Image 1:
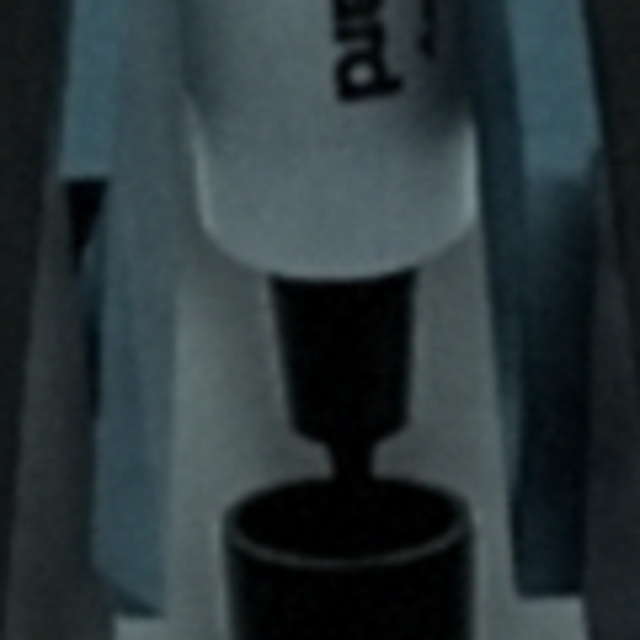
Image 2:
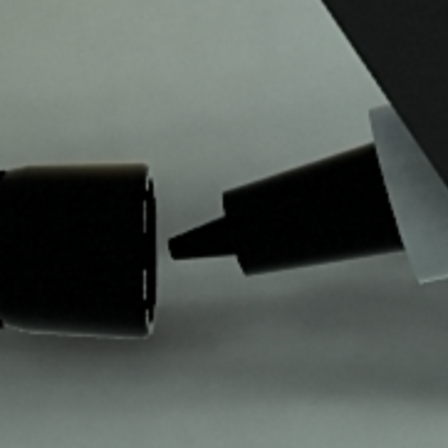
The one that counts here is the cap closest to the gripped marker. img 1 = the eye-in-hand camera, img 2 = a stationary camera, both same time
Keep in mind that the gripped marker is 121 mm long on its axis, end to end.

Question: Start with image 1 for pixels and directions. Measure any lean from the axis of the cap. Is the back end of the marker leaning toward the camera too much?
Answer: Yes
